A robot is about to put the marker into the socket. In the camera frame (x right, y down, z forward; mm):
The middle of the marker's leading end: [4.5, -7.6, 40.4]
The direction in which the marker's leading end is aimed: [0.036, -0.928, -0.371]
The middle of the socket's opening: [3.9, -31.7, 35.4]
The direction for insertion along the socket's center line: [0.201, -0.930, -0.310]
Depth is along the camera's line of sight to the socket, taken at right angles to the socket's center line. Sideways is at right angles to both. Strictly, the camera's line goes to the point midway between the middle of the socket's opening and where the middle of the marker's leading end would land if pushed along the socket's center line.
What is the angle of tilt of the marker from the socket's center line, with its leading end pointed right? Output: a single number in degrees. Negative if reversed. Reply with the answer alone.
-9.3

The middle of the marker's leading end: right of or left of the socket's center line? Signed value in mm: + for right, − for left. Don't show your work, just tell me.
6

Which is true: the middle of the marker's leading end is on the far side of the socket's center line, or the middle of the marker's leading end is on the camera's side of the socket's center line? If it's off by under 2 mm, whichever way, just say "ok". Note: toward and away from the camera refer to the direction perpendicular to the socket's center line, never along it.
camera's side

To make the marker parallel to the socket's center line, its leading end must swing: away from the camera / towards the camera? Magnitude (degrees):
away, 4.0°
